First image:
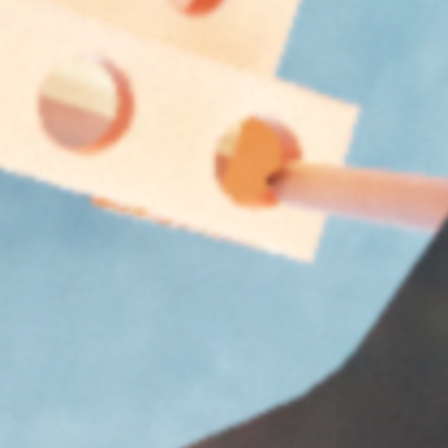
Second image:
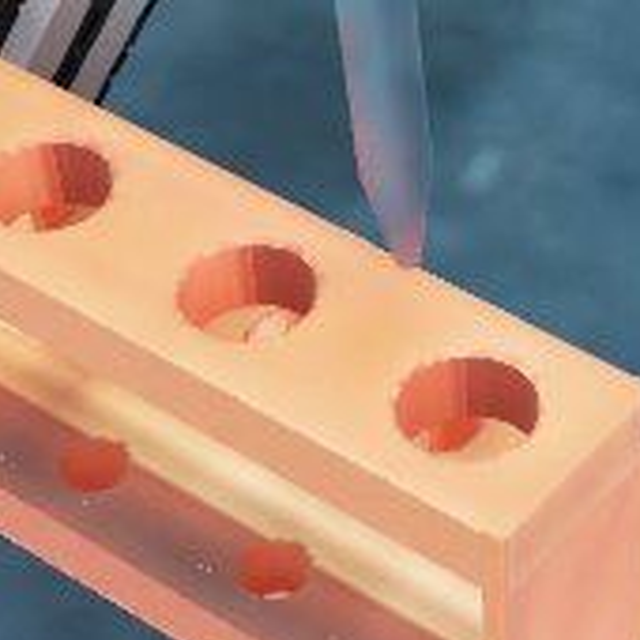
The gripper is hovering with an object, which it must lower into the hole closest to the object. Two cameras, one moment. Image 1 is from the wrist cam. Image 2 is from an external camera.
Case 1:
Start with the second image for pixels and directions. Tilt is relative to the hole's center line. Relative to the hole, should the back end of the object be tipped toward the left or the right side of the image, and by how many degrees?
Toward the right side, 3 degrees
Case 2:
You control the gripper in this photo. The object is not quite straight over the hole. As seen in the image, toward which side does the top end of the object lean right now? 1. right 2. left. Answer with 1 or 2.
2
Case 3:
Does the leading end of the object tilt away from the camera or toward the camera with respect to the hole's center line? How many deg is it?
Toward, 2°
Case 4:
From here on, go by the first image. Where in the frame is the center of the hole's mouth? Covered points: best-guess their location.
(259, 161)
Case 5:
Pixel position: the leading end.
(274, 181)
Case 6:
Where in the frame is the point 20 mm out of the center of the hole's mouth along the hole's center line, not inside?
(315, 169)
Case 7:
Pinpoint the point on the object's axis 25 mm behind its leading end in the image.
(340, 191)
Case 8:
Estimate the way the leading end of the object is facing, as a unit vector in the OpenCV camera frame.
[-0.43, 0.04, 0.90]
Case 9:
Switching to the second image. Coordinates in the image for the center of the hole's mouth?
(467, 405)
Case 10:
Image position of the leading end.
(407, 261)
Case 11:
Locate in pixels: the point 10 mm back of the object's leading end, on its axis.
(395, 160)
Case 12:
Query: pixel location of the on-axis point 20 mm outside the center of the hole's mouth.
(461, 225)
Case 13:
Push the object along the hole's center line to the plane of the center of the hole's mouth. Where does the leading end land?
(416, 407)
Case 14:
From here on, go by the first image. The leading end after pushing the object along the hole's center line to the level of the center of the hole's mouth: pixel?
(229, 173)
